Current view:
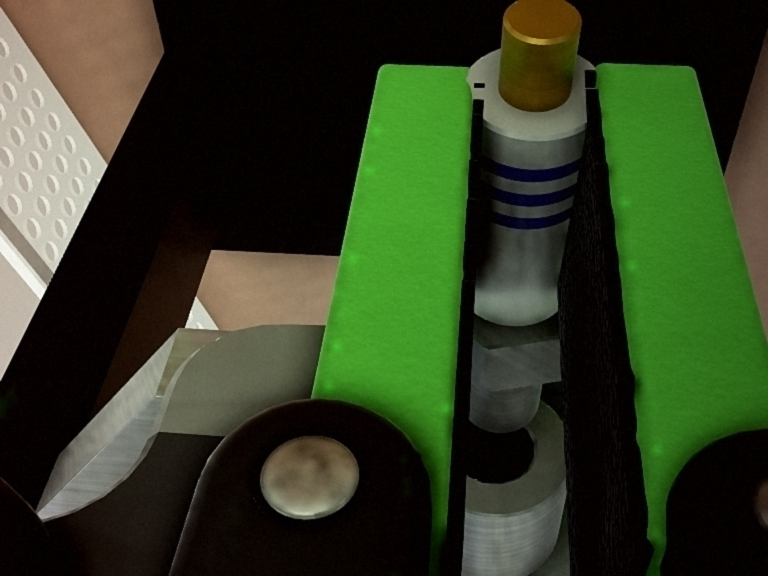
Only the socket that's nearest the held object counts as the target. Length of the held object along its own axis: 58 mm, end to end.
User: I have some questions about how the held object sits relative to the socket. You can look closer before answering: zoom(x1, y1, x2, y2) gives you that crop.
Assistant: zoom(280, 90, 680, 490)
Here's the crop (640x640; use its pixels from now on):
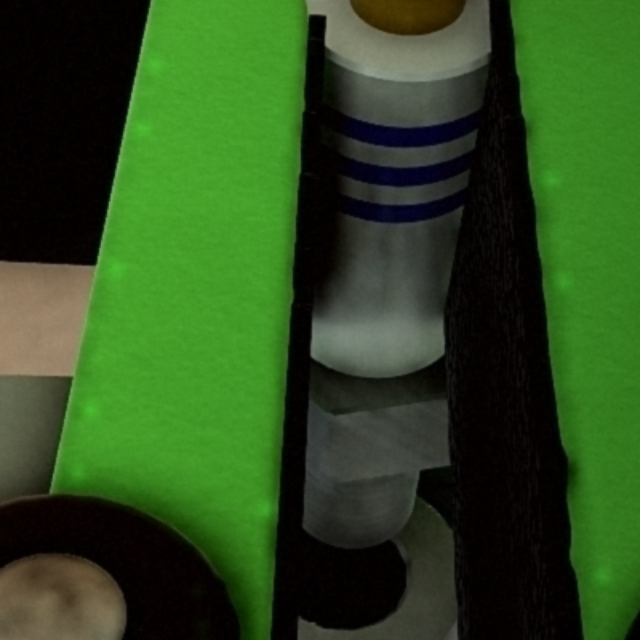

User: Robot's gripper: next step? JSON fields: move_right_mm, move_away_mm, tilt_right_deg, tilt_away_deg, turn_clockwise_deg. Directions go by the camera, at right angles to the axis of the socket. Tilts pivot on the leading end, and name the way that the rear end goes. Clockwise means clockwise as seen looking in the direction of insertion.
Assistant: {"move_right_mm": -0.2, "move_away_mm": -4.7, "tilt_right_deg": -1, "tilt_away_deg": 8, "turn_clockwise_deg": 0}
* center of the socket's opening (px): (340, 569)
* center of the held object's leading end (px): (350, 495)
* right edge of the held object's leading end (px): (413, 502)
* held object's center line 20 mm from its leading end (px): (367, 347)
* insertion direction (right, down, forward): [0.03, 0.71, 0.70]
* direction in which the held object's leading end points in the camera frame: [0.04, 0.60, 0.80]
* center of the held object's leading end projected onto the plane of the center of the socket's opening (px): (347, 522)
